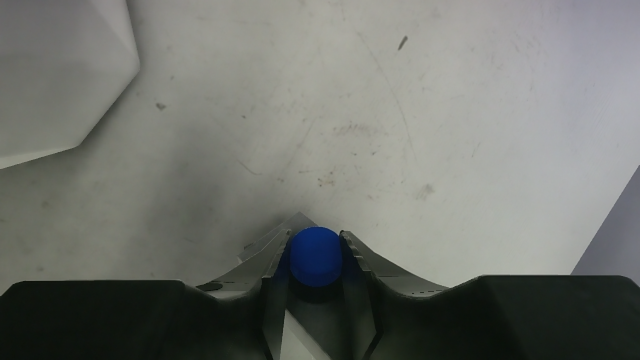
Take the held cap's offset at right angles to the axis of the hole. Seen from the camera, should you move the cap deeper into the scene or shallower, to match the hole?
Shallower
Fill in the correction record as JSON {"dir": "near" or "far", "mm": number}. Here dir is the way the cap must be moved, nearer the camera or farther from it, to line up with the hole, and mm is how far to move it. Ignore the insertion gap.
{"dir": "near", "mm": 7}
